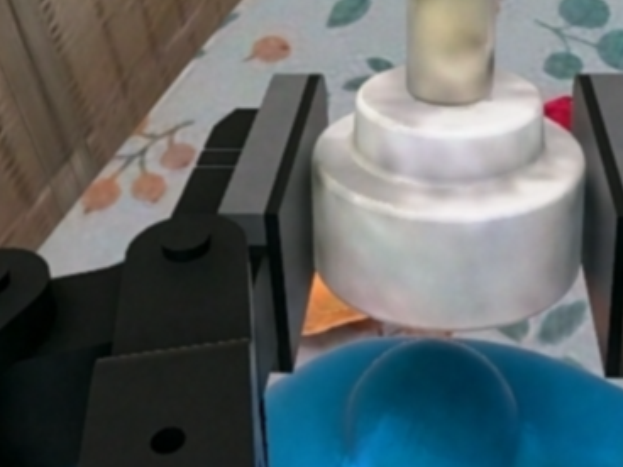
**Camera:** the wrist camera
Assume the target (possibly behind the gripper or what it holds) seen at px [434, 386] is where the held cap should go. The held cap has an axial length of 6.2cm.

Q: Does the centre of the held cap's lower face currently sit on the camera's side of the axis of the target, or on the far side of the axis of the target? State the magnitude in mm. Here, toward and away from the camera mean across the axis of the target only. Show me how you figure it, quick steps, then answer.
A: Lower end at [445, 255], target at [434, 386]
Gap along the axis ≈ 40.3 mm
Pushed straight on, it lands at [438, 395]
Its miss has a component of 9.1 px towards the camera
Scale that way ≈ 5.73 px/mm
Offset = 9.1 / 5.73 = 1.6 mm
So: 1.6 mm to the camera's side
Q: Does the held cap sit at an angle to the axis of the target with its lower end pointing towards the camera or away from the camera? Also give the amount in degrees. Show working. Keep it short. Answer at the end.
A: If it were straight, the held cap would be seen about 34° from end-on
It's seen about 59° from end-on
Its rear end leans 59 - 34 = 25° away from the camera, so its lower end points towards the camera
So: 25° towards
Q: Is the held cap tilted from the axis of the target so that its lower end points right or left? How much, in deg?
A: 1° right
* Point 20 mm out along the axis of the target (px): [437, 322]
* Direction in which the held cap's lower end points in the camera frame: [-0.01, 0.94, 0.33]
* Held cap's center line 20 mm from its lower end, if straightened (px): [450, 162]
